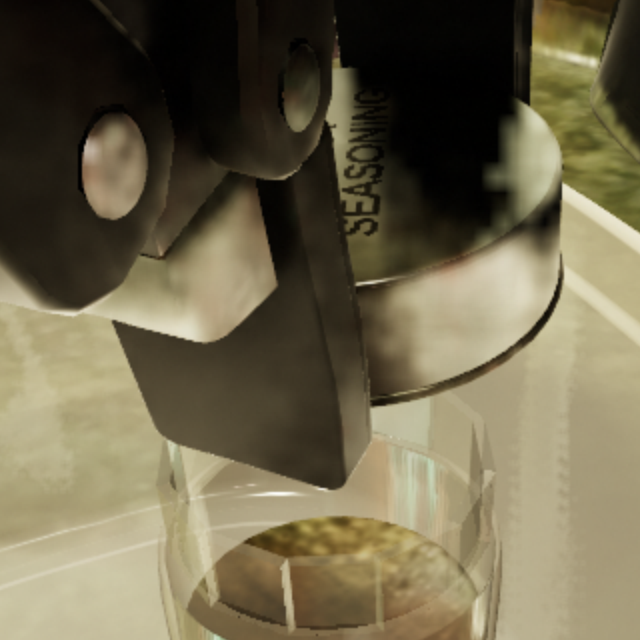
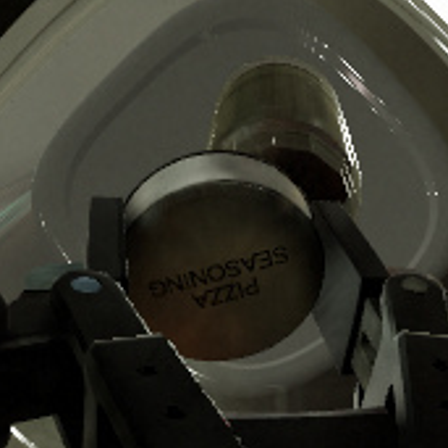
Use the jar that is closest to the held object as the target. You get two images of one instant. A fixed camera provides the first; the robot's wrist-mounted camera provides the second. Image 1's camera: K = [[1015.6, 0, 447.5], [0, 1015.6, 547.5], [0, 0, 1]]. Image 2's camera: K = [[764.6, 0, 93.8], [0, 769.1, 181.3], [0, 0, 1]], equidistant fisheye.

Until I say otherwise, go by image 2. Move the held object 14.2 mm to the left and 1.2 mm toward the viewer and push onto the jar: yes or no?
No. That move goes the wrong way. Swing the held object's back end 9° to the left and 3° toward the viewer, pivoting on its leading end. Shift the held object 14.2 mm to the right and 1.2 mm toward the viewer. Then slide it straight on.
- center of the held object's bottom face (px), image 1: (364, 279)
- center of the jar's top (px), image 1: (328, 448)
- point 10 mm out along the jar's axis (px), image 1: (324, 372)
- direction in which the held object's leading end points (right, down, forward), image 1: [0.06, 0.64, 0.77]
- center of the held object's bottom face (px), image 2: (215, 243)
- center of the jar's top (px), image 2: (280, 217)
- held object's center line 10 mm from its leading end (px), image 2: (219, 267)
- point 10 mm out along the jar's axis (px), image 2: (280, 236)
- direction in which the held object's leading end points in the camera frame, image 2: [0.06, -0.42, 0.91]
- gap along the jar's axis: 13.5 mm
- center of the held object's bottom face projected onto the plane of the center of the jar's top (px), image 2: (219, 218)
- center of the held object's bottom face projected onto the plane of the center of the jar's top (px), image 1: (366, 380)
